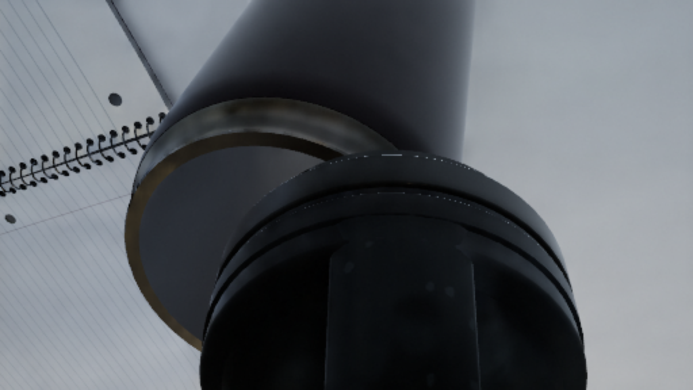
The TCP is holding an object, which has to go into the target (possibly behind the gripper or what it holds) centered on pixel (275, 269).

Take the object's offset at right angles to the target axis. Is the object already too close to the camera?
Yes
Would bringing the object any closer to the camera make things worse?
Yes
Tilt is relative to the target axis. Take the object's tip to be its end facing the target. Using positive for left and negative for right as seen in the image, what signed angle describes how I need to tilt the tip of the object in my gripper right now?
-7°
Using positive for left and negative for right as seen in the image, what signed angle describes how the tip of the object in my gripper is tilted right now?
7°
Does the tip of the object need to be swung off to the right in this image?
Yes.
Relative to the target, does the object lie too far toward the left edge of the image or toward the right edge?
It lies too far toward the right edge.
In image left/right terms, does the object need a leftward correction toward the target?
Yes
